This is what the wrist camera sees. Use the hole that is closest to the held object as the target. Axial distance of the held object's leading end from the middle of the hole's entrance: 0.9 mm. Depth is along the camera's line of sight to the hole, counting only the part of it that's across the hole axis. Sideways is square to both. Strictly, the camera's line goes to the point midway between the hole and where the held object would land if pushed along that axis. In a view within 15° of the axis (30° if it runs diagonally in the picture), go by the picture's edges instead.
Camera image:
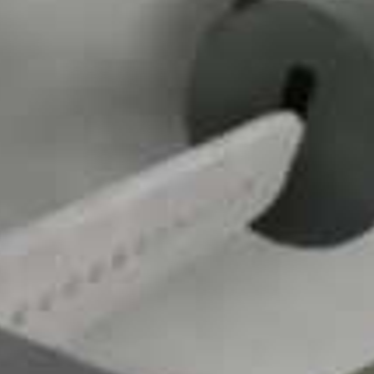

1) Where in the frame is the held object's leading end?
[290, 151]
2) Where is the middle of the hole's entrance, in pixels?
[287, 125]
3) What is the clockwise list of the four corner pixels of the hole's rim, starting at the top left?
[293, 60], [318, 73], [281, 188], [257, 174]
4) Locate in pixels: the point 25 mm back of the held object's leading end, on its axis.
[209, 197]
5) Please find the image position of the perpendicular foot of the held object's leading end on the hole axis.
[284, 126]
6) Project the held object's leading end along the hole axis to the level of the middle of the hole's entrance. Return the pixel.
[293, 150]
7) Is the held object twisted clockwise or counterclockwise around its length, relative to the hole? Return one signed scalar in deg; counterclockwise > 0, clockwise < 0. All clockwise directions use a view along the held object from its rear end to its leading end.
-3
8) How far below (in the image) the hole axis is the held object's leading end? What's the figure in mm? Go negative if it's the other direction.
4
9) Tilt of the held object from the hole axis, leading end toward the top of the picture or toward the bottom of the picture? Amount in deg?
1° down
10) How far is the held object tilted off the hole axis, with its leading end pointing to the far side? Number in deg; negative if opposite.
-1
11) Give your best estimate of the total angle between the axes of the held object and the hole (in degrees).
1
